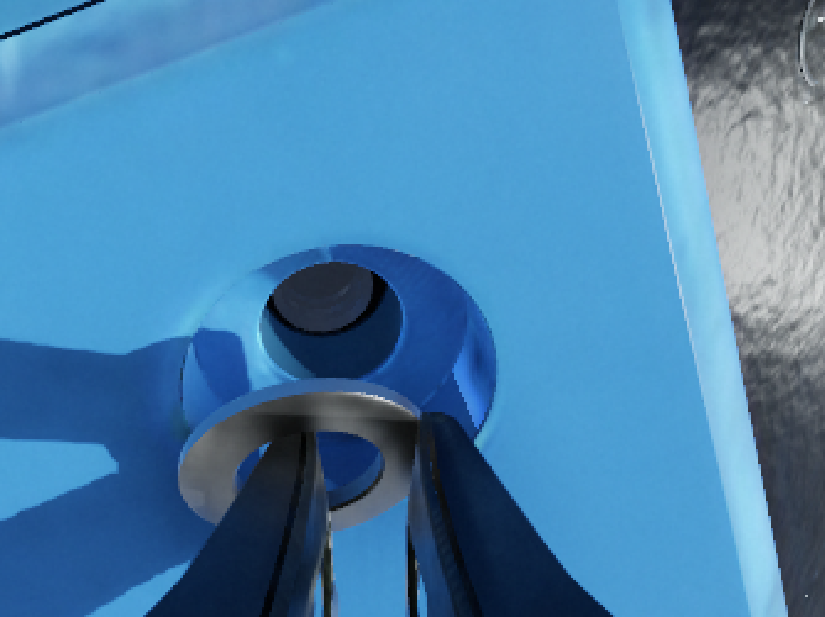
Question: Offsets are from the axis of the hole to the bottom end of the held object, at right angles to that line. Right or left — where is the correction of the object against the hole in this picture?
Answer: Right
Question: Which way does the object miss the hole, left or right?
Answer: left
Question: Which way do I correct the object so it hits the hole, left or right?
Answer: right
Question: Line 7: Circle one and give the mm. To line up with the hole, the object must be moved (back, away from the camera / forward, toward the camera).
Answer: Forward, toward the camera, 3.6 mm
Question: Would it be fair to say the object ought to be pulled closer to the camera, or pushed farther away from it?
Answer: pulled
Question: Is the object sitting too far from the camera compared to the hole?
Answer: Yes
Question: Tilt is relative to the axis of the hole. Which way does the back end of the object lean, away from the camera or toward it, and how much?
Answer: Away from the camera, 18.3 degrees.
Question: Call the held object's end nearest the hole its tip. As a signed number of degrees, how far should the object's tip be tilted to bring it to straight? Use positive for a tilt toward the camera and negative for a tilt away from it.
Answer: -18.3°
